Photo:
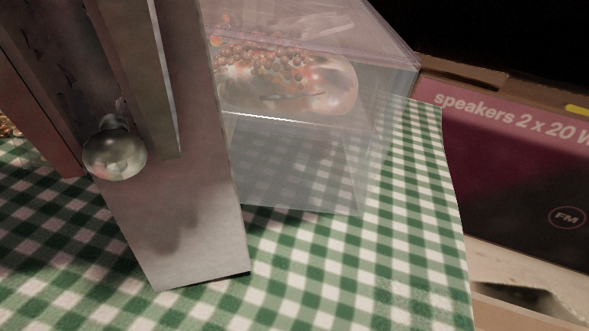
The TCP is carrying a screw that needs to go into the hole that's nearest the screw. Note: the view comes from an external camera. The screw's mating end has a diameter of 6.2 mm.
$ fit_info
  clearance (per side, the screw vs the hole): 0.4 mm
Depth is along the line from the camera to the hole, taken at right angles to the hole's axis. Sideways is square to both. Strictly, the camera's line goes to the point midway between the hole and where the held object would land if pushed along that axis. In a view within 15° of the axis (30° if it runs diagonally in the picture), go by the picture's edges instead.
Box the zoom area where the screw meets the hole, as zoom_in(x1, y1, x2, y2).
zoom_in(70, 60, 200, 190)
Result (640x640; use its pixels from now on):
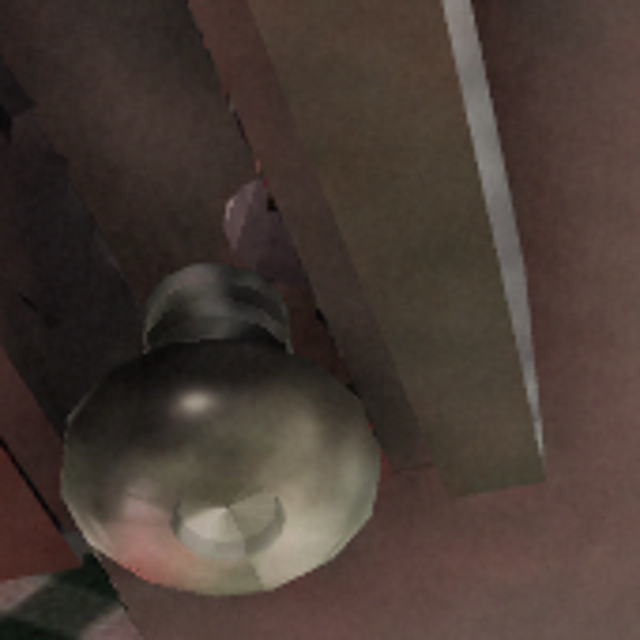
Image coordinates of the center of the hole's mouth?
[292, 231]
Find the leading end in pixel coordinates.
[218, 320]
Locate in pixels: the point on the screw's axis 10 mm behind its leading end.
[224, 438]
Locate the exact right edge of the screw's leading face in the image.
[288, 335]
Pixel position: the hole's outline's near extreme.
[309, 178]
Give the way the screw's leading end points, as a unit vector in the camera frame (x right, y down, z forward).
[-0.40, -0.59, 0.70]
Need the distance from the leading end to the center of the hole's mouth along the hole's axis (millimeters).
14.8
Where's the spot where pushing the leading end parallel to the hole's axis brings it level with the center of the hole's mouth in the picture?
[264, 179]
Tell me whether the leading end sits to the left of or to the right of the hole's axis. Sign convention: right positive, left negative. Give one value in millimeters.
-2.1
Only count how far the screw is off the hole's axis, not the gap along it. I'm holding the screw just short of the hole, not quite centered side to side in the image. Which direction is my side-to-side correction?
Rightward.
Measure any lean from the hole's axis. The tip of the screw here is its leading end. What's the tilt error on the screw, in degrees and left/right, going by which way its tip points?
9° left
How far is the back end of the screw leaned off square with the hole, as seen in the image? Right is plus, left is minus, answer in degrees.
9°
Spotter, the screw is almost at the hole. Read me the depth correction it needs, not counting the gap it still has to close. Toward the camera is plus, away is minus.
-2.5 mm
